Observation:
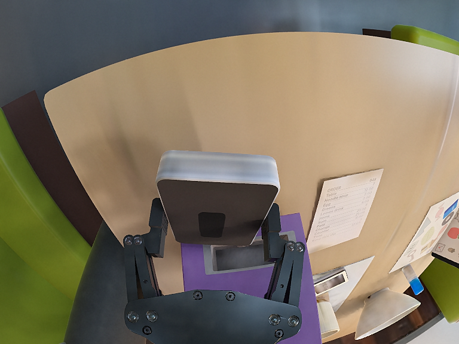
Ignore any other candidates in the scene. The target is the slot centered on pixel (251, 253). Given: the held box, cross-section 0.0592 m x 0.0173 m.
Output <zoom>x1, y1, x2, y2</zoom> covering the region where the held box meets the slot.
<zoom>50, 74, 320, 344</zoom>
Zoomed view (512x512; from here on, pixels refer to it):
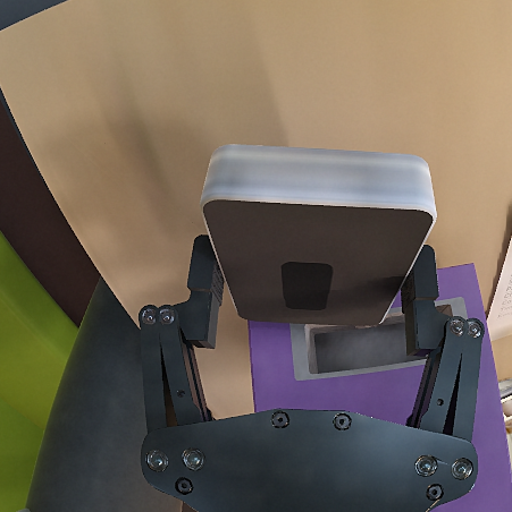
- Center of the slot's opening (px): [382, 340]
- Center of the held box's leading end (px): [310, 305]
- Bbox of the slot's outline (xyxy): [304, 303, 459, 374]
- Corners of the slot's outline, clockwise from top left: [304, 324], [450, 303], [459, 352], [309, 374]
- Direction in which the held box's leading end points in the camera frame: [-0.09, 0.61, 0.79]
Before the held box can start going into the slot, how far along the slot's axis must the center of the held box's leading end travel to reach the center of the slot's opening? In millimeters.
Unclear when looking along the axis: roughly 0 to 12 mm. A look from the side would settle it.
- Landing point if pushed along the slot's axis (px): [312, 308]
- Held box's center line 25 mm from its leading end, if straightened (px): [302, 292]
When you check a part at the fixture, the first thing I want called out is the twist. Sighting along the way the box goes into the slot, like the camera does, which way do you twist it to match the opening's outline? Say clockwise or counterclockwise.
counterclockwise
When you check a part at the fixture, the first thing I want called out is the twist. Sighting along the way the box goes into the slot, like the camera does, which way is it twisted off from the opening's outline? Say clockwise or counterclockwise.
clockwise
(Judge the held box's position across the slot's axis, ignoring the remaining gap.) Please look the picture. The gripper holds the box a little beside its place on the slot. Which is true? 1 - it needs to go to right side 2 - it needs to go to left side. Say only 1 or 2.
1
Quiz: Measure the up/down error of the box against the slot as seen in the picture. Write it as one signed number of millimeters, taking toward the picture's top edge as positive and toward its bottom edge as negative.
+14 mm
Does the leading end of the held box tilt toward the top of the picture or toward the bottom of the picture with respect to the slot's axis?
Down
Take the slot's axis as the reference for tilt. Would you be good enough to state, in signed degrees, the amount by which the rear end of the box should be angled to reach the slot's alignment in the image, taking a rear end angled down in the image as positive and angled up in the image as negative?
+10°
